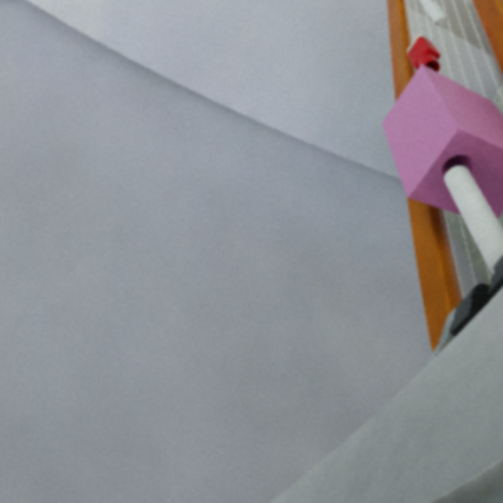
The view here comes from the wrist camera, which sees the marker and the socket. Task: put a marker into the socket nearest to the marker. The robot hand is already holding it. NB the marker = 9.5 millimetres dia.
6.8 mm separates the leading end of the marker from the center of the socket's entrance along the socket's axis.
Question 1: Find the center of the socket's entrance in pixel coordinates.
[457, 168]
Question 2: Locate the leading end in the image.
[456, 176]
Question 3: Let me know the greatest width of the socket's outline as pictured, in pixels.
33
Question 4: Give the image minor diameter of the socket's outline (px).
24
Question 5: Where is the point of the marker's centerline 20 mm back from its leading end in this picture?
[476, 212]
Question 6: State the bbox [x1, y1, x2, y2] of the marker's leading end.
[444, 165, 469, 186]
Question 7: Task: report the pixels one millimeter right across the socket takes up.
2.6
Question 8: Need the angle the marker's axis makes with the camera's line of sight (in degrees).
43
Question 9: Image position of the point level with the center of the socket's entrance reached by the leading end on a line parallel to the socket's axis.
[451, 165]
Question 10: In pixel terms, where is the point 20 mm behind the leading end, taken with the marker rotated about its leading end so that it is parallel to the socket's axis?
[475, 212]
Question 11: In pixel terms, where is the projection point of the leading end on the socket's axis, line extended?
[463, 179]
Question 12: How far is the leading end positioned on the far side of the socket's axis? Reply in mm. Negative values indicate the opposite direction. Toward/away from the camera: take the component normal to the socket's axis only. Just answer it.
-2.8
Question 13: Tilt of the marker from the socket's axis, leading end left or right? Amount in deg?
1° left
